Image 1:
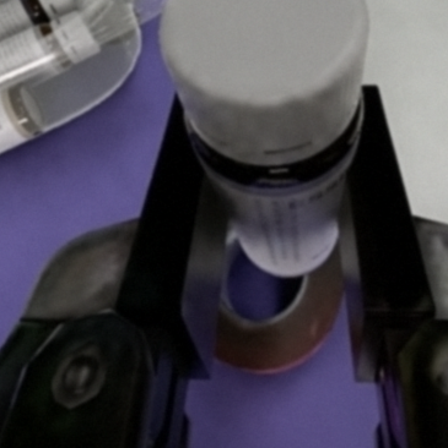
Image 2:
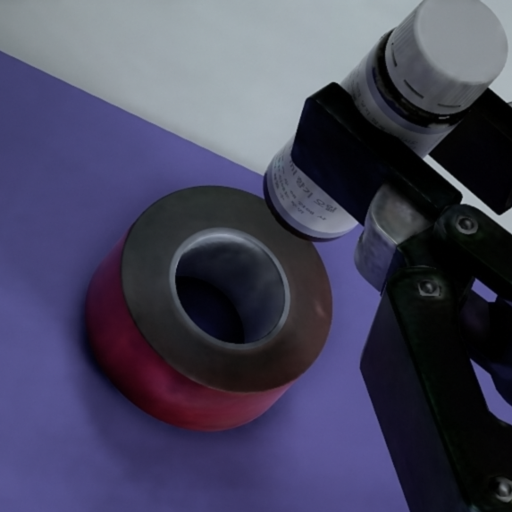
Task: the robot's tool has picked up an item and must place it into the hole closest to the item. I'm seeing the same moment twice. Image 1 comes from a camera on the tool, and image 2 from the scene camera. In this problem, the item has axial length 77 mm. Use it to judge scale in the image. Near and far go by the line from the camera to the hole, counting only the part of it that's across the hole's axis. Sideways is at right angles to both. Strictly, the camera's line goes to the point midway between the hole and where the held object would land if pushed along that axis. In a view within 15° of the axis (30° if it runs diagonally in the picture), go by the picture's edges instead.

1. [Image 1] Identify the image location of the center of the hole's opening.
(259, 269)
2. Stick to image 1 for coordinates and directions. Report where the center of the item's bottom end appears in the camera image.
(288, 227)
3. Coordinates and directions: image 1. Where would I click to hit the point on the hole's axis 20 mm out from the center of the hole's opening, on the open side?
(253, 253)
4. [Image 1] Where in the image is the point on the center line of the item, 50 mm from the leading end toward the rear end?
(276, 133)
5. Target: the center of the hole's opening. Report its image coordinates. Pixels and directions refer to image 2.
(231, 287)
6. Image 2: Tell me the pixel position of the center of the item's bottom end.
(309, 196)
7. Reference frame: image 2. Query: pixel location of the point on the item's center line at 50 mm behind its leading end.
(405, 95)
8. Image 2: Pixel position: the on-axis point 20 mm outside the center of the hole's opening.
(264, 252)
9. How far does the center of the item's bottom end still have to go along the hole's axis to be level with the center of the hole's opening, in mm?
33.1 mm
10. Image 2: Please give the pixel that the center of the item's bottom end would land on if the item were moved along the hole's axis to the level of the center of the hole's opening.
(252, 256)
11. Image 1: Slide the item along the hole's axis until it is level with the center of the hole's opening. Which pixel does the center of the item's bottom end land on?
(291, 257)
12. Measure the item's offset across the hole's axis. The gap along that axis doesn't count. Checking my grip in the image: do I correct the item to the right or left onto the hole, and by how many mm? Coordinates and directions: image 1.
Left, 9.7 mm
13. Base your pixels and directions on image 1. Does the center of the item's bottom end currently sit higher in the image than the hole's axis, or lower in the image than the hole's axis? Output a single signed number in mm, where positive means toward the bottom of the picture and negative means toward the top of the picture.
-3.1
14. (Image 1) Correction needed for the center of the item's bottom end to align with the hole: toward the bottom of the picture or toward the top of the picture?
down
